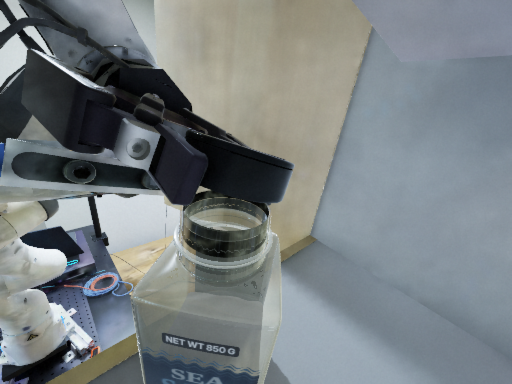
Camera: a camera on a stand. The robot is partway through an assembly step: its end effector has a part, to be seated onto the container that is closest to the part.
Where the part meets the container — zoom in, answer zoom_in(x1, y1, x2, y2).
zoom_in(130, 90, 320, 280)
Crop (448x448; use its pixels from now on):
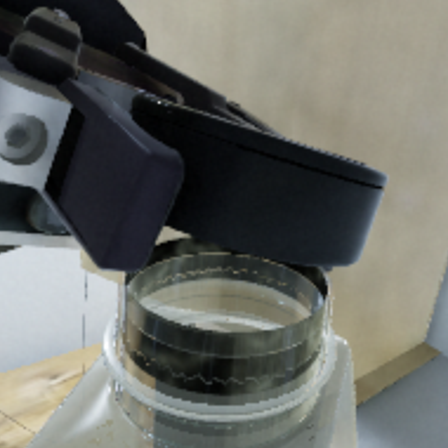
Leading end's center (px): (242, 220)
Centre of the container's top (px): (230, 274)
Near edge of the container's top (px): (223, 336)
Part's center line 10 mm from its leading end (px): (254, 176)
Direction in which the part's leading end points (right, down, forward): [-0.30, 0.93, 0.20]
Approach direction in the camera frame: [-0.14, 0.91, 0.38]
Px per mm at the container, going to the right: 4.3
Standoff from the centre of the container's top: 14 mm
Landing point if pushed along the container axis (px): (236, 274)

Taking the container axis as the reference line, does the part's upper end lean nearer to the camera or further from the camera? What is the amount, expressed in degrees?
10° further

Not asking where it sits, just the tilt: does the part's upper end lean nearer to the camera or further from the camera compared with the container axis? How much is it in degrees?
10° further

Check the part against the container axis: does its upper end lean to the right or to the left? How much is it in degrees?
10° right

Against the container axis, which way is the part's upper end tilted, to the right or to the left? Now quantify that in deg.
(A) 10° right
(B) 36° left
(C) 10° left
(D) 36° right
A
